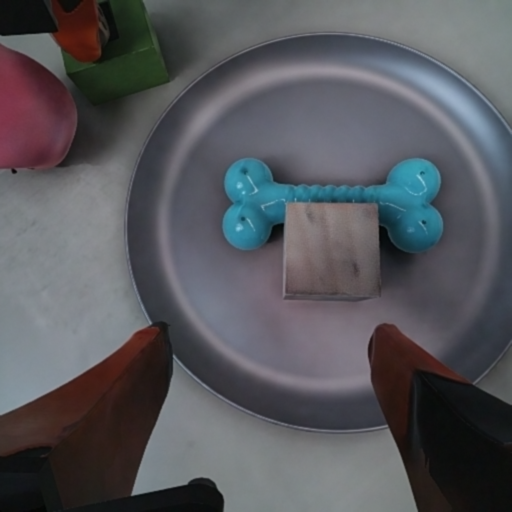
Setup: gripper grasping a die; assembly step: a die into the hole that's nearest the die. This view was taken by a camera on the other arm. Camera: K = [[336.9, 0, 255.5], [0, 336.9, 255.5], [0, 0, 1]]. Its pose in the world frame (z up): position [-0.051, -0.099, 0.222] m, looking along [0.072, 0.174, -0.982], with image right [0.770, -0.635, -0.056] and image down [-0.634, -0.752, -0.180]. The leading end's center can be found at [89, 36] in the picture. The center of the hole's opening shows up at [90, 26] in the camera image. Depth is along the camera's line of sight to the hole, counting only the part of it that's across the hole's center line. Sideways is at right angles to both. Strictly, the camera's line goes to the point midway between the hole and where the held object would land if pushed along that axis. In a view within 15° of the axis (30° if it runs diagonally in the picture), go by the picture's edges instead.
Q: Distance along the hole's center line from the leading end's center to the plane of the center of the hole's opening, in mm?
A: 3.4 mm
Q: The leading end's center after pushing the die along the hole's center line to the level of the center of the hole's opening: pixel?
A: [92, 40]
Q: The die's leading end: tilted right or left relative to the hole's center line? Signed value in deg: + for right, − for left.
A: 7
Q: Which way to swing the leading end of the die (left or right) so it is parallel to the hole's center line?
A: Left
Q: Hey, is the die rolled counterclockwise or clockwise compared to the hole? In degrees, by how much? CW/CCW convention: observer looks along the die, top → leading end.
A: 0 degrees
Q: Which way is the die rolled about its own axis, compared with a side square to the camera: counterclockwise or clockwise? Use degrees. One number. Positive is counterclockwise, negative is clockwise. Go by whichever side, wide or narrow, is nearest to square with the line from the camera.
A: -22
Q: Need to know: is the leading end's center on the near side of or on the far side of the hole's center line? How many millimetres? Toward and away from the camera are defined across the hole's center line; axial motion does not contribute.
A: Near side, 10.8 mm
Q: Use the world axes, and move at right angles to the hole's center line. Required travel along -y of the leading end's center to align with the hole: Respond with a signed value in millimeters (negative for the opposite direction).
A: -10.2
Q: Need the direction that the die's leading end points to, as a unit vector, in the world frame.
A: [0.11, -0.03, -0.99]
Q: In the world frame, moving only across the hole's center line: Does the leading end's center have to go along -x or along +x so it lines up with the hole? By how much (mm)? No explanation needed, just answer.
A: +x, 5.4 mm
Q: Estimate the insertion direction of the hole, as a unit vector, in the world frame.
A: [0.00, 0.00, -1.00]
